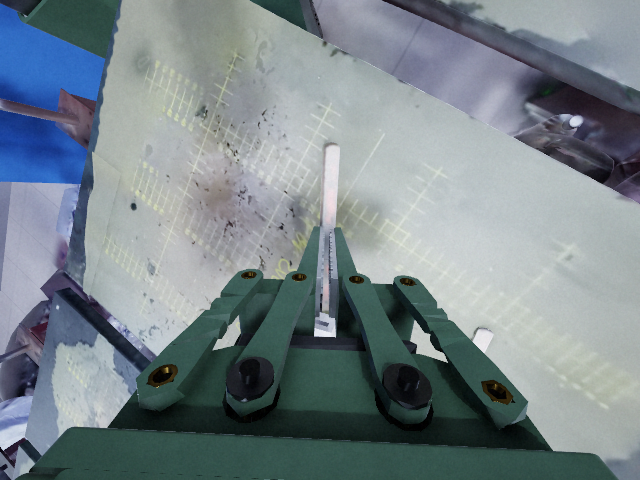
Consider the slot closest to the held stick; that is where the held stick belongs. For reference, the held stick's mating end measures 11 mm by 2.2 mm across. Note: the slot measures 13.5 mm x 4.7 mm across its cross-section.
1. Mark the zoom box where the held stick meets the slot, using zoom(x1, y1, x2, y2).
zoom(270, 250, 370, 350)
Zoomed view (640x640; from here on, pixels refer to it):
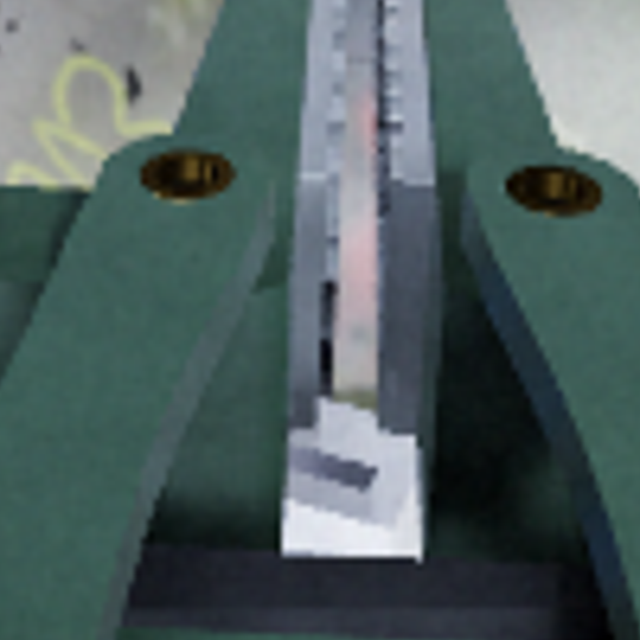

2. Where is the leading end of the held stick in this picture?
x=341, y=388

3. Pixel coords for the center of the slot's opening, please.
x=325, y=466

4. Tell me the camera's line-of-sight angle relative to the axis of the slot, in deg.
48

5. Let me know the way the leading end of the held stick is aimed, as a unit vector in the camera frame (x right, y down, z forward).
[-0.03, 0.92, 0.38]

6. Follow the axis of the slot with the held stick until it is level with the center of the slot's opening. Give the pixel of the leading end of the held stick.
x=338, y=491

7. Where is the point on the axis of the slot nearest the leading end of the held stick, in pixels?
x=328, y=365

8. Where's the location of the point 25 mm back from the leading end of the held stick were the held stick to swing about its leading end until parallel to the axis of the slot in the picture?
x=347, y=218

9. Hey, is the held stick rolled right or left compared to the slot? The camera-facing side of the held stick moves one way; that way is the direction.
Right

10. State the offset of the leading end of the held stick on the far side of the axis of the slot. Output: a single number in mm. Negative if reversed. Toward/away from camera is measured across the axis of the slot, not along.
-4.4
